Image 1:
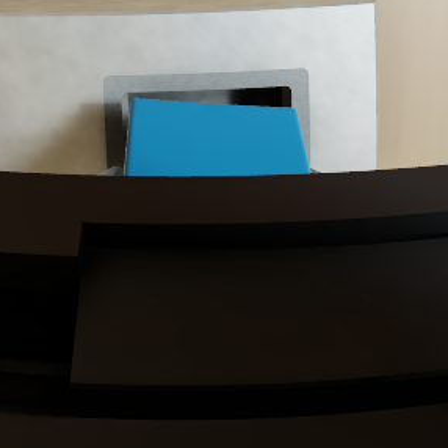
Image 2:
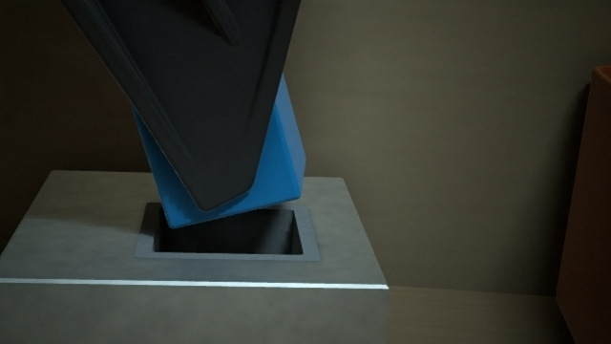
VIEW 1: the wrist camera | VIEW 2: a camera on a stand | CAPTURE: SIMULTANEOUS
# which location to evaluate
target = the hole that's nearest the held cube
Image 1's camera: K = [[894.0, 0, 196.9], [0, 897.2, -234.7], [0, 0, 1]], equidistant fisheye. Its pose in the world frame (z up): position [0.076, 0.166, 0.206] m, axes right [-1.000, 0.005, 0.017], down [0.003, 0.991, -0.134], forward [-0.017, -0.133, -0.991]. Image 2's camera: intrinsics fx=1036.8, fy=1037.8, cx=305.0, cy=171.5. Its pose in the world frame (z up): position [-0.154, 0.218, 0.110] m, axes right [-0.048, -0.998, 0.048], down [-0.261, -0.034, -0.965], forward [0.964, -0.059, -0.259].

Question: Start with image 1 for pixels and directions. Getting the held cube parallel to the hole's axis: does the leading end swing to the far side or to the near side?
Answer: far side
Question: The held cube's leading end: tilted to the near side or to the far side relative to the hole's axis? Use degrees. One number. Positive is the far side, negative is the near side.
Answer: -17
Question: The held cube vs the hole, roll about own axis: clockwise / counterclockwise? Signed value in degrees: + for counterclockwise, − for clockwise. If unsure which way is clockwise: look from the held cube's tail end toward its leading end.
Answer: -7
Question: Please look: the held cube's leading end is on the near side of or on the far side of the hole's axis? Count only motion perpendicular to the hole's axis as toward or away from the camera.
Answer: near side
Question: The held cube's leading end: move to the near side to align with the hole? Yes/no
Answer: no
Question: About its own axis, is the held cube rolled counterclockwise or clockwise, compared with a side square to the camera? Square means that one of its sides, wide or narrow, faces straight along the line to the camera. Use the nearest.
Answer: clockwise
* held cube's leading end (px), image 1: x=206, y=167
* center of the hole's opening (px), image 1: x=209, y=169
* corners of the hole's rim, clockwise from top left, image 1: x=121, y=92, x=291, y=85, x=294, y=239, x=129, y=246
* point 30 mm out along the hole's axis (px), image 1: x=214, y=224
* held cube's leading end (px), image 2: x=241, y=194
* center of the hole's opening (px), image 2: x=227, y=229
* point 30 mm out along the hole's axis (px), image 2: x=231, y=100
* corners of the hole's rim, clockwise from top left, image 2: x=160, y=206, x=293, y=209, x=303, y=255, x=151, y=252
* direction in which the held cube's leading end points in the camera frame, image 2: [0.25, 0.93, 0.27]
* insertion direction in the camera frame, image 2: [-0.05, 0.96, 0.26]
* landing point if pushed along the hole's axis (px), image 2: x=240, y=228
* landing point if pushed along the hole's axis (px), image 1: x=205, y=154
